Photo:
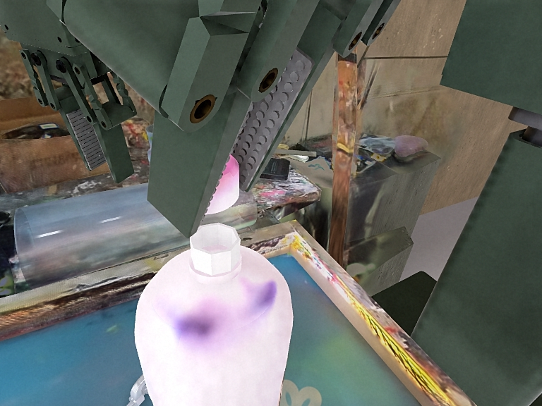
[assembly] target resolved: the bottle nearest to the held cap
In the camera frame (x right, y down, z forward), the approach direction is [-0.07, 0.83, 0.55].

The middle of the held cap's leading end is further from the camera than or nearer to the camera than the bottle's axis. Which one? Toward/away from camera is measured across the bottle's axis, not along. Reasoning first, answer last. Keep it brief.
Lower end at (207, 194), bottle at (215, 237)
Gap along the axis ≈ 19.2 mm
Pushed straight on, it lands at (208, 229)
Its miss has a component of 8.1 px further from the camera
Scale that way ≈ 1.37 px/mm
Offset = 8.1 / 1.37 = 5.9 mm
=> further
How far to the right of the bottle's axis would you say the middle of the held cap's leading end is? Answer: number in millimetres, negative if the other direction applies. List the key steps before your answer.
Lower end at (207, 194), bottle at (215, 237)
Gap along the axis ≈ 19.2 mm
Pushed straight on, it lands at (208, 229)
Its miss has a component of 6.6 px to the left
Scale that way ≈ 2.23 px/mm
Offset = 6.6 / 2.23 = 3.0 mm
=> -3.0
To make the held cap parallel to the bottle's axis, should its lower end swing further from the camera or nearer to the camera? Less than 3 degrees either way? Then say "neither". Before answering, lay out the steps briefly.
If it were straight, the held cap would be seen about 58° from end-on
It's seen about 53° from end-on
Its rear end leans 58 - 53 = 5° nearer to the camera, so its lower end points further from the camera
=> nearer
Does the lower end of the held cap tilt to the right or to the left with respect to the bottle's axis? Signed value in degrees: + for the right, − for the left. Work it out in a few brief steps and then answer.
Lower end at (207, 194)
10 mm back along its center line: (205, 175)
If it were straight, that would be at (206, 173)
The difference has a component of 0.9 px to the left
At about 2.47 px/mm, that's 0.9 / 2.47 = 0.4 mm
Its rear end leans asin(0.4 / 10) = 2° that way, so its lower end points to the right
=> 2
